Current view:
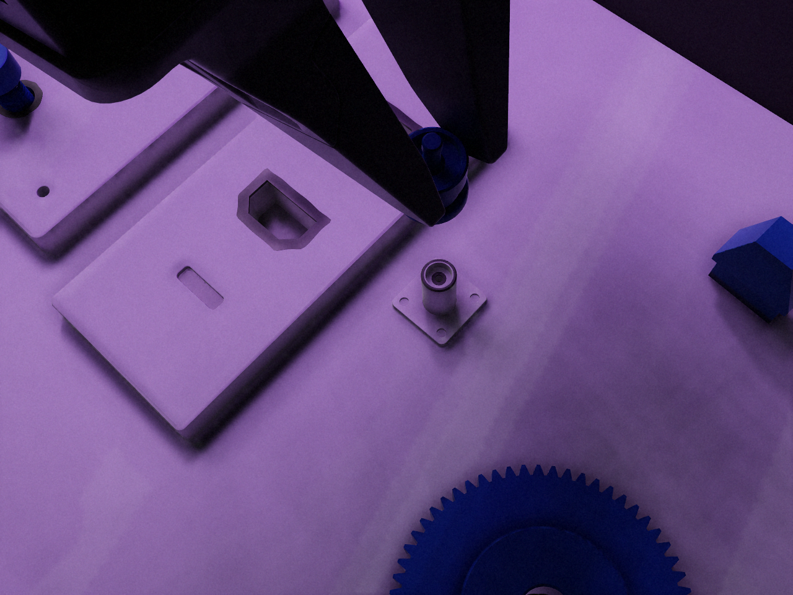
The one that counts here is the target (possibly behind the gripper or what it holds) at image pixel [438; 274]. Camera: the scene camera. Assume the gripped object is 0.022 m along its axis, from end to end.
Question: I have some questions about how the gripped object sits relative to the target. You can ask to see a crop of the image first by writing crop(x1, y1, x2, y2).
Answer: crop(250, 60, 560, 370)
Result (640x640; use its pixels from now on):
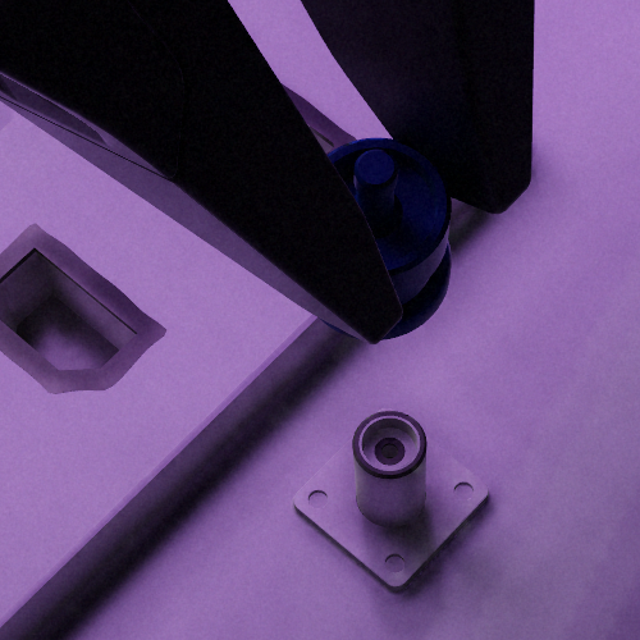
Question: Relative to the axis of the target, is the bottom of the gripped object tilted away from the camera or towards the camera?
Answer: away
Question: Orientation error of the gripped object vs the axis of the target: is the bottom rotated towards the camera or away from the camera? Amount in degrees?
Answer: away, 7°
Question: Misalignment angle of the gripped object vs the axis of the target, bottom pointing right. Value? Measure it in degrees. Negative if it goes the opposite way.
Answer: -1
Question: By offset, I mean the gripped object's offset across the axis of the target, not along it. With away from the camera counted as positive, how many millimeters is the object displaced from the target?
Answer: 4 mm
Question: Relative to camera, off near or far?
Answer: Far
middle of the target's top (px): (389, 442)
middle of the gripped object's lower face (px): (375, 273)
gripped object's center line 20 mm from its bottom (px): (375, 179)
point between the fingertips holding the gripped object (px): (417, 244)
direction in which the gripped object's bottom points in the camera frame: [0.04, 0.28, 0.96]
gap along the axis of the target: 31 mm
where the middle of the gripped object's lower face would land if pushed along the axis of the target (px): (380, 410)
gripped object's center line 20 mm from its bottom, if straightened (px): (371, 155)
